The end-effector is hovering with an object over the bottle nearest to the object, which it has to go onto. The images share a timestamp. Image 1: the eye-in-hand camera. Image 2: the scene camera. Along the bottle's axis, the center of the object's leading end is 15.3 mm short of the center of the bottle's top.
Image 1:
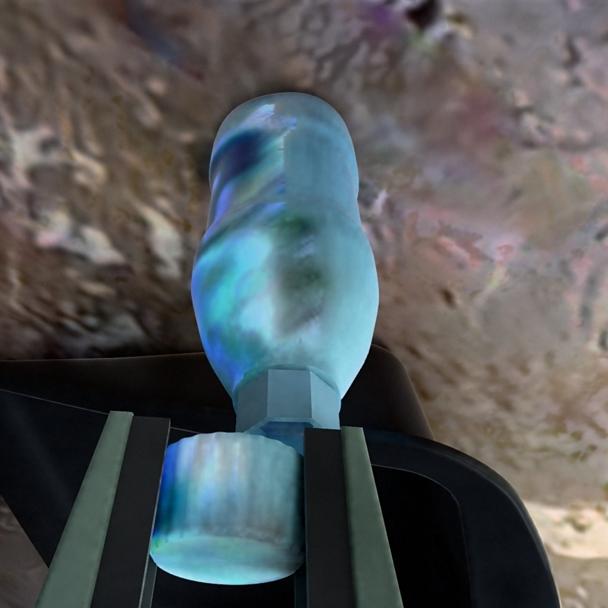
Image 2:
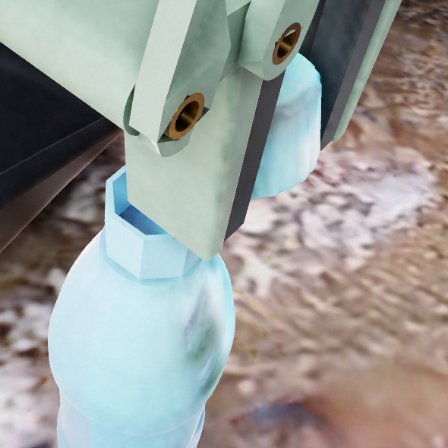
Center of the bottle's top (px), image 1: (287, 453)
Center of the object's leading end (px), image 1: (233, 467)
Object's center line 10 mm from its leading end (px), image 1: (230, 513)
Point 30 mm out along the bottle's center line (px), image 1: (287, 566)
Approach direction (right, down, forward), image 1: [-0.02, -0.61, 0.80]
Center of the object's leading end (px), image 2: (245, 152)
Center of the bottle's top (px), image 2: (160, 195)
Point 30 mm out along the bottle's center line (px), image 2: (174, 101)
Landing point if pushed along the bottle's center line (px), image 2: (234, 196)
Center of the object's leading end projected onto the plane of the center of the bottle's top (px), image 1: (237, 414)

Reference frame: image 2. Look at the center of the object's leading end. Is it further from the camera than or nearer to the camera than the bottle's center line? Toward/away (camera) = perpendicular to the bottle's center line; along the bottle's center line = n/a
Further

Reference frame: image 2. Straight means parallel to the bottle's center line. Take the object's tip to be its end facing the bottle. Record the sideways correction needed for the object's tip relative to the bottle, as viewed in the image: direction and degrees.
Left, 12.6°

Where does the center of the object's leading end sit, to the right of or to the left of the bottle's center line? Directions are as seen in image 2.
Right

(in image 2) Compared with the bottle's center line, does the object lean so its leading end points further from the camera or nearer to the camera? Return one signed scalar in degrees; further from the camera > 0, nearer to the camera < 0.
-7.8
